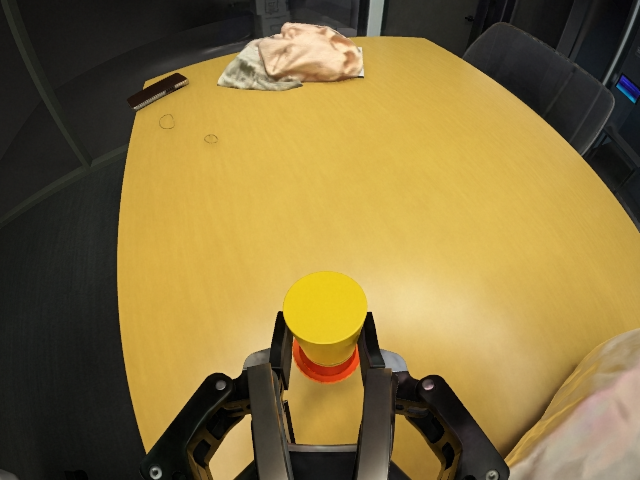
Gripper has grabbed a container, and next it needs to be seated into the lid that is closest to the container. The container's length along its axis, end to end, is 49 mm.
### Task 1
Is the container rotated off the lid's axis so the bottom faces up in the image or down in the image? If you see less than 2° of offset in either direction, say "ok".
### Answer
down

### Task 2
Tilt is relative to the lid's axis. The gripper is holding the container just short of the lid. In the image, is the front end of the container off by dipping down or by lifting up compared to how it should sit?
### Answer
down

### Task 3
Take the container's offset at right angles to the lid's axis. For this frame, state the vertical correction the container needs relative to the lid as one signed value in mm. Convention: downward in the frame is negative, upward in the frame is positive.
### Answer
-1.6 mm

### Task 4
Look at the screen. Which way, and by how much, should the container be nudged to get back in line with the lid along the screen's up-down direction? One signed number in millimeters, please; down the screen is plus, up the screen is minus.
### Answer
+1.6 mm
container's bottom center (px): (329, 341)
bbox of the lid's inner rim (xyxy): [299, 321, 355, 375]
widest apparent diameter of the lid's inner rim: 56 px
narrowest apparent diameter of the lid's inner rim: 53 px
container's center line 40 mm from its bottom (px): (325, 313)
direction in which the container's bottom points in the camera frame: [0.07, 0.68, 0.73]
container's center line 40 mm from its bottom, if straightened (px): (332, 326)
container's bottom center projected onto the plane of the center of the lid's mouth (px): (328, 346)
